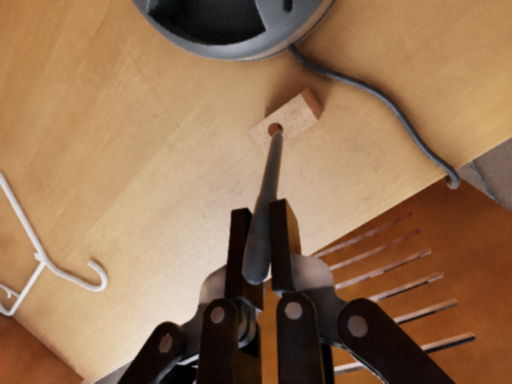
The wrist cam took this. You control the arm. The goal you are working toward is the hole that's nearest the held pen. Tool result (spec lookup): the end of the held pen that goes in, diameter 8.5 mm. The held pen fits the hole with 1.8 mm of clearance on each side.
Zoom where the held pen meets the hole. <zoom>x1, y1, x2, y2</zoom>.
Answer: <zoom>220, 80, 320, 180</zoom>
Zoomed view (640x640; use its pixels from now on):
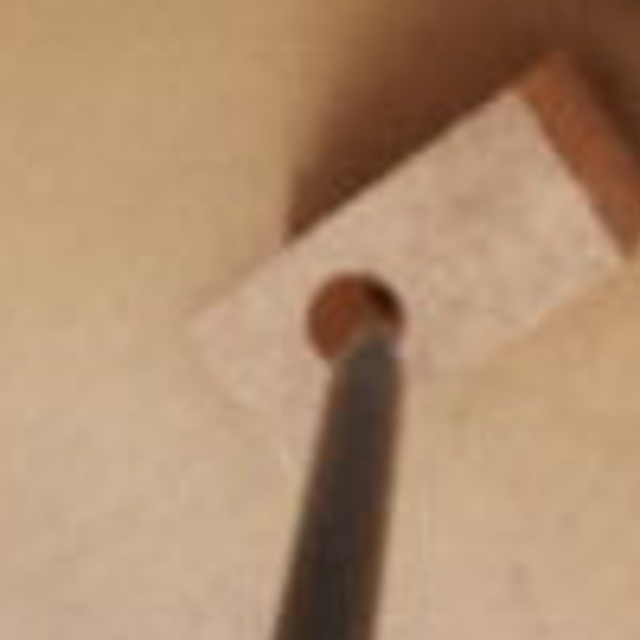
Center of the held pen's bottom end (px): (376, 330)
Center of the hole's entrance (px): (354, 322)
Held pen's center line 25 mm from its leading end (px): (361, 414)
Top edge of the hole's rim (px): (355, 271)
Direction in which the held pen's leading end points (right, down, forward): [0.13, -0.53, 0.84]
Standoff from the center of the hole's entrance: 8.9 mm
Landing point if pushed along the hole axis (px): (391, 314)

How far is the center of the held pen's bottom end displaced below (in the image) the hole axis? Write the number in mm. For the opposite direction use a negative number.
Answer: -1.3

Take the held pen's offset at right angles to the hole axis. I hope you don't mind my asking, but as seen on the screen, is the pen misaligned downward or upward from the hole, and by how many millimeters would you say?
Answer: Upward, 1.3 mm

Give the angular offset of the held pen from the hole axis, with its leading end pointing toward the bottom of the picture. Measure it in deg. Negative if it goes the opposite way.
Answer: -7.0

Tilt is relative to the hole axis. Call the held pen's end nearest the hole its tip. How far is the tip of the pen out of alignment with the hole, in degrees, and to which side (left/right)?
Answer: 8.8 degrees, left
